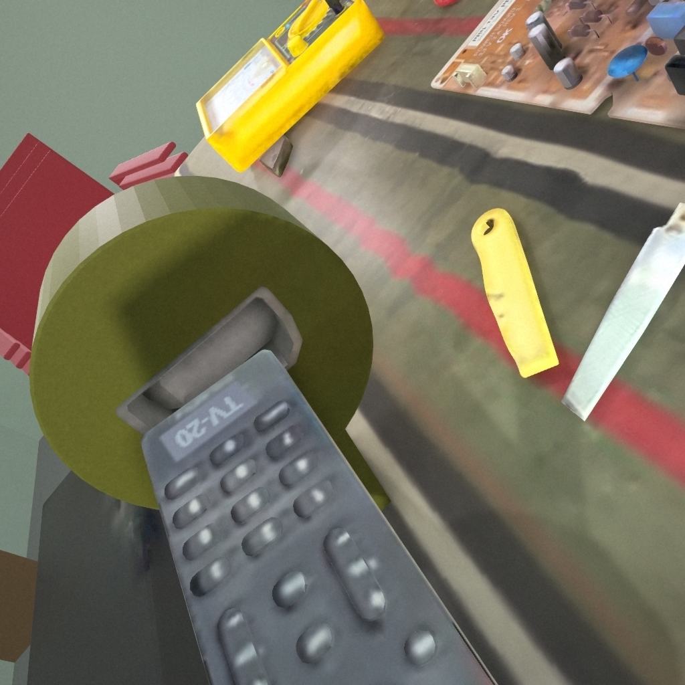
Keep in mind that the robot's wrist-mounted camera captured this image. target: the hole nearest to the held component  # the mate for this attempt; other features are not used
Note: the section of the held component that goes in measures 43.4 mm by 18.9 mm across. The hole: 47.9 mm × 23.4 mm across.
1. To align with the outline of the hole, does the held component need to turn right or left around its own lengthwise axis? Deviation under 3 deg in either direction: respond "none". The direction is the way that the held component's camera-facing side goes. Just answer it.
left
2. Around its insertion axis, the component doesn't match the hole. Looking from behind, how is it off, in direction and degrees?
Clockwise by 5°
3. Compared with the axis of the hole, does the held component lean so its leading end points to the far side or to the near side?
near side
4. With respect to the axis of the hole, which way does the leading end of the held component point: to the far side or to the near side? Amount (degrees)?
near side, 9 deg
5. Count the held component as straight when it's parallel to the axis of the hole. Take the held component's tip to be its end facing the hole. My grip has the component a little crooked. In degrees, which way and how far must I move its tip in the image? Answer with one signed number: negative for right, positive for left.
-3°
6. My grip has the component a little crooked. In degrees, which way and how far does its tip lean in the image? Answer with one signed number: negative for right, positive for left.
3°
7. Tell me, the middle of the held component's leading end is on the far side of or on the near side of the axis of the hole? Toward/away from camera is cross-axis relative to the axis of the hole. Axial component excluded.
far side
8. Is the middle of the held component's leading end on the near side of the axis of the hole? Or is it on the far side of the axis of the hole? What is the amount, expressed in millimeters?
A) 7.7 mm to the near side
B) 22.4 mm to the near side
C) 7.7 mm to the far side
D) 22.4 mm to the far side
C
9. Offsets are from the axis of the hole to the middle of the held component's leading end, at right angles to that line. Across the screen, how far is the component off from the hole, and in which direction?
2.9 mm to the left
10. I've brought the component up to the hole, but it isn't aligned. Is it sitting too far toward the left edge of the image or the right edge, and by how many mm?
The left edge, 2.9 mm
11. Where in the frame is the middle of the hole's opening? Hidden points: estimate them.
(219, 376)
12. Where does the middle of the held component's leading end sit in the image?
(220, 409)
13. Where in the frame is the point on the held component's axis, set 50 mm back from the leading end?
(286, 547)
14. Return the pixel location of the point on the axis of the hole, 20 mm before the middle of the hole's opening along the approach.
(234, 413)
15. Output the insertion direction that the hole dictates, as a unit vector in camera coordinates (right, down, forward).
[-0.36, -0.43, 0.83]
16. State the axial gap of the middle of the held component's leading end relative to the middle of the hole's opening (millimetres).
4.4 mm
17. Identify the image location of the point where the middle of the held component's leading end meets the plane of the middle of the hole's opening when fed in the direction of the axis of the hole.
(217, 401)
